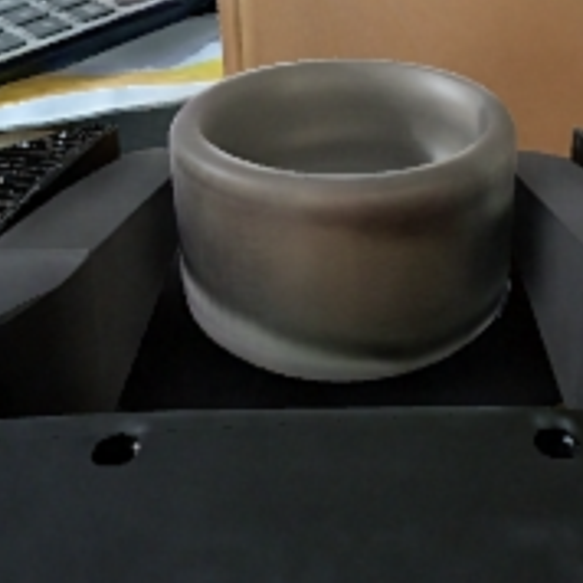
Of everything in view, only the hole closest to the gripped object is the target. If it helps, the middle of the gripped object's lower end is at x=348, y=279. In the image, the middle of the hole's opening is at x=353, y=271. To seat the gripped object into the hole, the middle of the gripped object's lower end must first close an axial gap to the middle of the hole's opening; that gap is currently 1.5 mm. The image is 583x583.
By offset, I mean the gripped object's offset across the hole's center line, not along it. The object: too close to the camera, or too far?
Too close
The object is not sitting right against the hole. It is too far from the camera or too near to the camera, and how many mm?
Too near to the camera, by 5 mm.
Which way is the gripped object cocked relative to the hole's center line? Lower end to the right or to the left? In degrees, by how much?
0°
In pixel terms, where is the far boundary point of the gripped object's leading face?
x=348, y=204
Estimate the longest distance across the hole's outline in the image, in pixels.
314 px
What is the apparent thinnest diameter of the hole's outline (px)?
182 px
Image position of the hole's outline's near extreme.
x=355, y=381
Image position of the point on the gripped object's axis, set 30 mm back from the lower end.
x=347, y=139
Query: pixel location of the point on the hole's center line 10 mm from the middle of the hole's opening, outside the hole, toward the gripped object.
x=353, y=228
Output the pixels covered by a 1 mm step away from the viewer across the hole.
2.8
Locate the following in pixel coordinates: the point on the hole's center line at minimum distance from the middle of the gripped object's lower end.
x=353, y=265
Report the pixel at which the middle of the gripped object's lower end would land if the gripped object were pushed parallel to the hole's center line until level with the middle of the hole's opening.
x=348, y=285
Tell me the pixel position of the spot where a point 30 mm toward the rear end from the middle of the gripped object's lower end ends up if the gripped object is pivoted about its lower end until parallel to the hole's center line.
x=347, y=139
